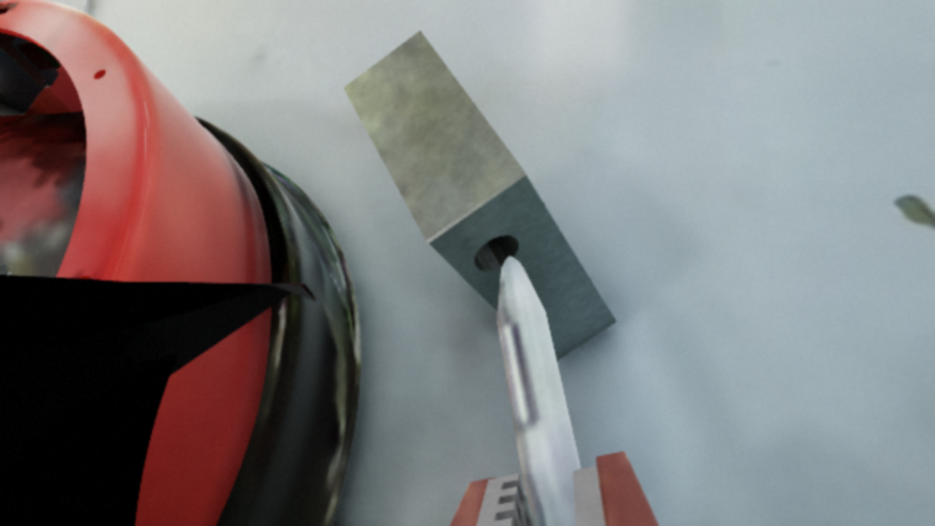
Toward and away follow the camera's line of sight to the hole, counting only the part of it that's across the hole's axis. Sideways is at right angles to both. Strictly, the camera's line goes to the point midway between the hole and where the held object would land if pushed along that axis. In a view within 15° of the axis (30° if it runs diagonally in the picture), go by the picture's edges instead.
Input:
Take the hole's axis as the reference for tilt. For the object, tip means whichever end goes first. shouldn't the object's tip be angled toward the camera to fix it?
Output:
yes
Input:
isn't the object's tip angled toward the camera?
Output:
no
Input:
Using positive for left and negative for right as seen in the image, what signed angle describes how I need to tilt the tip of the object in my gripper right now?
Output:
16°
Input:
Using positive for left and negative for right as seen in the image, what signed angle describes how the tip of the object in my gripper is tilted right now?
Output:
-16°
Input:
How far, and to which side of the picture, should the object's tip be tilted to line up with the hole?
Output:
16° to the left
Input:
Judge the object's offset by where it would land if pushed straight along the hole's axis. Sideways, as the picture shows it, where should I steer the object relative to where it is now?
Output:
Further left
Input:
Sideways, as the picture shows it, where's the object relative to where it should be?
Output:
Too far right
